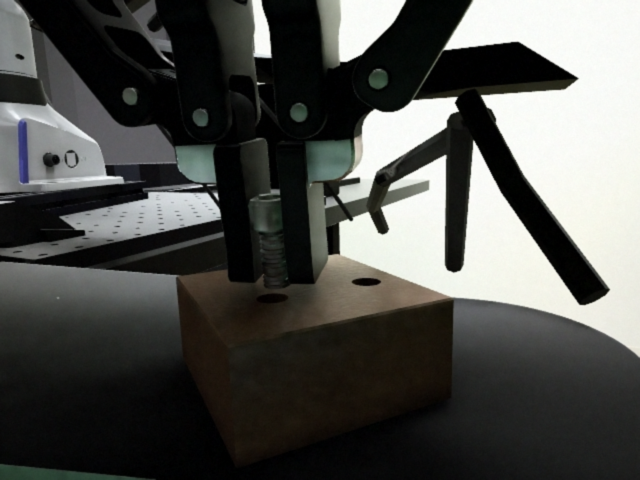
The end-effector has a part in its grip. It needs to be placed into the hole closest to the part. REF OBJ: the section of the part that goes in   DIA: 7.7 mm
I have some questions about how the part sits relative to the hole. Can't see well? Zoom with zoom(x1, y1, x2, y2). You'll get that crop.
zoom(170, 180, 320, 330)
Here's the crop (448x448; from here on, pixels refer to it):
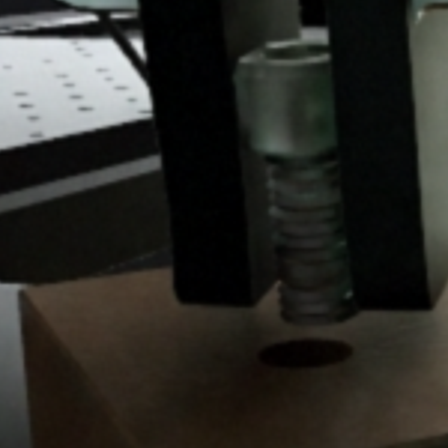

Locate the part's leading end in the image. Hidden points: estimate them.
(321, 310)

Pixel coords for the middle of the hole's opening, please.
(305, 353)

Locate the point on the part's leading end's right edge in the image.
(362, 306)

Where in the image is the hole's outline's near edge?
(306, 368)

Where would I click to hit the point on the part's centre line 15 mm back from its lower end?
(307, 157)

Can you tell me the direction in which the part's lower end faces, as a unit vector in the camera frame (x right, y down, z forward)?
[0.06, 0.95, 0.29]

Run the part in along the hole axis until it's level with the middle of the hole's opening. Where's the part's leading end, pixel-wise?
(322, 336)

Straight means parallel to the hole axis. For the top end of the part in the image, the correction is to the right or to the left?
right

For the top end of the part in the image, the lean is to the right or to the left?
left

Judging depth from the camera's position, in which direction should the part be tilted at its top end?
Away from the camera's position

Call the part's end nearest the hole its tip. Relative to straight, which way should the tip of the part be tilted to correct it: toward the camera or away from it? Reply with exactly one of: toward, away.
toward

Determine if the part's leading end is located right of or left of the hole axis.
Right

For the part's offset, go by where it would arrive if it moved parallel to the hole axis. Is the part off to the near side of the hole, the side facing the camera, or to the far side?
far
